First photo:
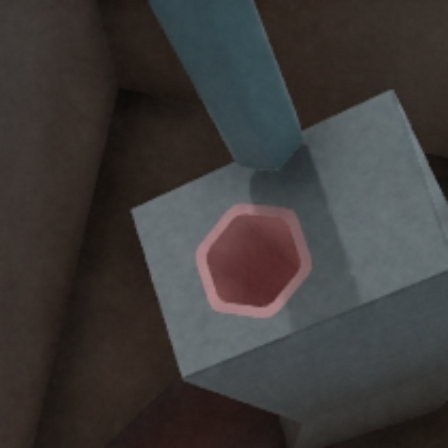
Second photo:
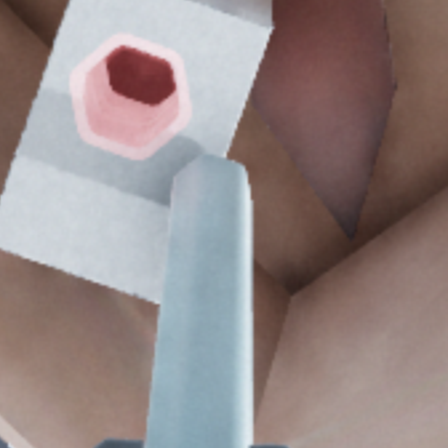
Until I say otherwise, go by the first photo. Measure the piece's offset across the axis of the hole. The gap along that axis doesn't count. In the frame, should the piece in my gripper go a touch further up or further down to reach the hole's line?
down
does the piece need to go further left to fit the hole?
yes
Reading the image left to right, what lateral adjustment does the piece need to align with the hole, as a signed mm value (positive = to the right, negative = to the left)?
-2 mm
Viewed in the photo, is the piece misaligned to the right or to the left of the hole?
Right
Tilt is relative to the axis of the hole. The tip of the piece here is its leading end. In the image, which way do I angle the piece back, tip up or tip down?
Tip up
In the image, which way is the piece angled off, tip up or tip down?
Tip down
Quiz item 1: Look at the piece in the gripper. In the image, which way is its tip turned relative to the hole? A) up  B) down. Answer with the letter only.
B
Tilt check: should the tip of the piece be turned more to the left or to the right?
right
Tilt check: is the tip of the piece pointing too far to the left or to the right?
left
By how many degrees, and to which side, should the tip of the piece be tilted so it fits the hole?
6° to the right
